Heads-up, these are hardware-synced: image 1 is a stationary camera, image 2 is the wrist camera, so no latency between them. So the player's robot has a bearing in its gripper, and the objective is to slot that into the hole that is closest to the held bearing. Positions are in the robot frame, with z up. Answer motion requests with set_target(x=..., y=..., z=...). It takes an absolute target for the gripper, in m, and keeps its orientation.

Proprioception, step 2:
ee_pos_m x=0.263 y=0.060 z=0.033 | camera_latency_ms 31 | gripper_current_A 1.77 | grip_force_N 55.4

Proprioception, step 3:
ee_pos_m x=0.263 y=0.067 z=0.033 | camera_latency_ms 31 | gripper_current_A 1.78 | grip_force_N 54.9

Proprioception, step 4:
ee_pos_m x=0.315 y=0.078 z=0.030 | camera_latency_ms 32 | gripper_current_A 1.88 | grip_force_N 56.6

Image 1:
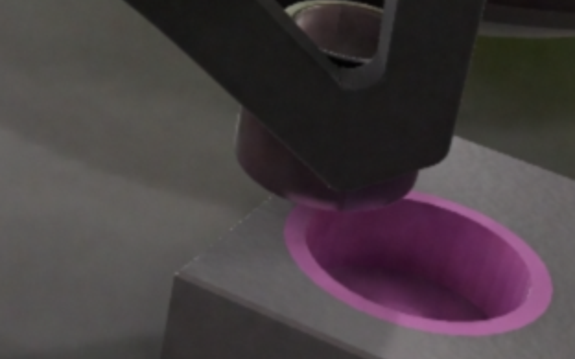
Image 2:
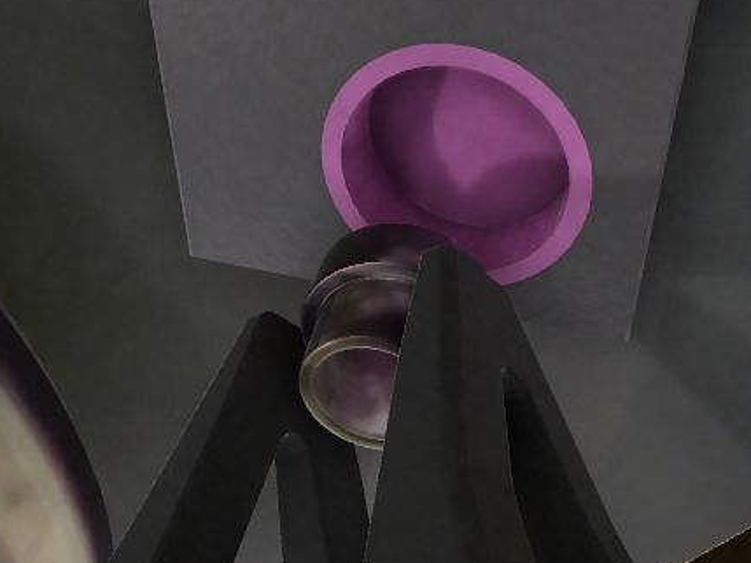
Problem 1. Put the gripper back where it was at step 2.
set_target(x=0.263, y=0.060, z=0.033)
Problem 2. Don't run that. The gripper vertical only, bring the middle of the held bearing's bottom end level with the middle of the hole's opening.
set_target(x=0.315, y=0.078, z=0.025)
